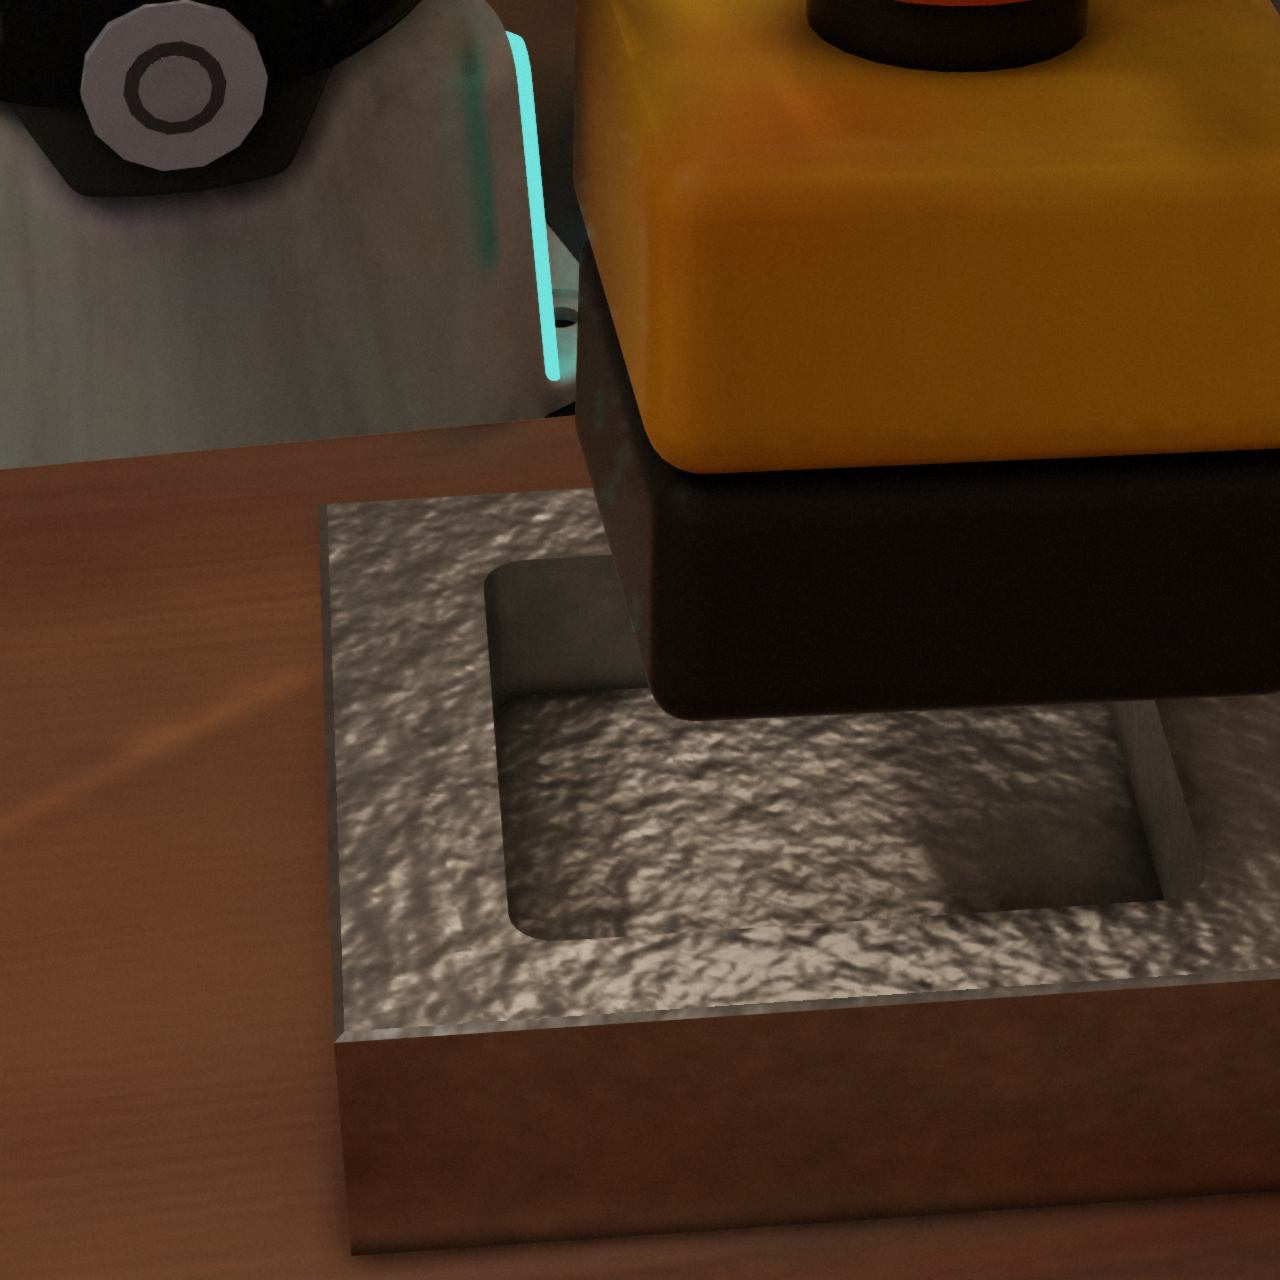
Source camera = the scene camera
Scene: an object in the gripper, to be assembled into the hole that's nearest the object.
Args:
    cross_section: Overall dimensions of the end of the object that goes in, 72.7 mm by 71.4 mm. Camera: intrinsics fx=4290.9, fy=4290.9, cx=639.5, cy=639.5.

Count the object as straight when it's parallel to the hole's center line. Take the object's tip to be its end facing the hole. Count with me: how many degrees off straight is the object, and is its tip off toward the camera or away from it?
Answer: 5.1 degrees, toward the camera.
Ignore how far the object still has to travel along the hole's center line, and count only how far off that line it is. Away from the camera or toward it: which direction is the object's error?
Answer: Toward the camera.
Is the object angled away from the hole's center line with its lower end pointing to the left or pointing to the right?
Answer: left
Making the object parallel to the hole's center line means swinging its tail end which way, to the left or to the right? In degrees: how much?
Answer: left, 3.0 degrees
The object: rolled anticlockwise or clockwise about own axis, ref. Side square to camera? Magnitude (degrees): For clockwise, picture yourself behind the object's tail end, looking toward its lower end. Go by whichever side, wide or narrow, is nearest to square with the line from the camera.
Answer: anticlockwise, 13.5 degrees
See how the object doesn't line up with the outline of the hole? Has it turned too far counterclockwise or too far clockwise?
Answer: counterclockwise
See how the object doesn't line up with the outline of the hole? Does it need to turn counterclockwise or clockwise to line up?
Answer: clockwise
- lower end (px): [921, 561]
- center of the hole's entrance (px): [825, 720]
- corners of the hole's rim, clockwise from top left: [478, 562], [1101, 524], [1216, 897], [511, 944]
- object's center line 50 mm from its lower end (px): [952, 154]
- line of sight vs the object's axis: 62.1 degrees
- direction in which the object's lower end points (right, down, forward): [-0.03, 0.87, 0.49]
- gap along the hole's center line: 24 mm
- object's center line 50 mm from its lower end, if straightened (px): [927, 171]
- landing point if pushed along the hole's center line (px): [918, 735]
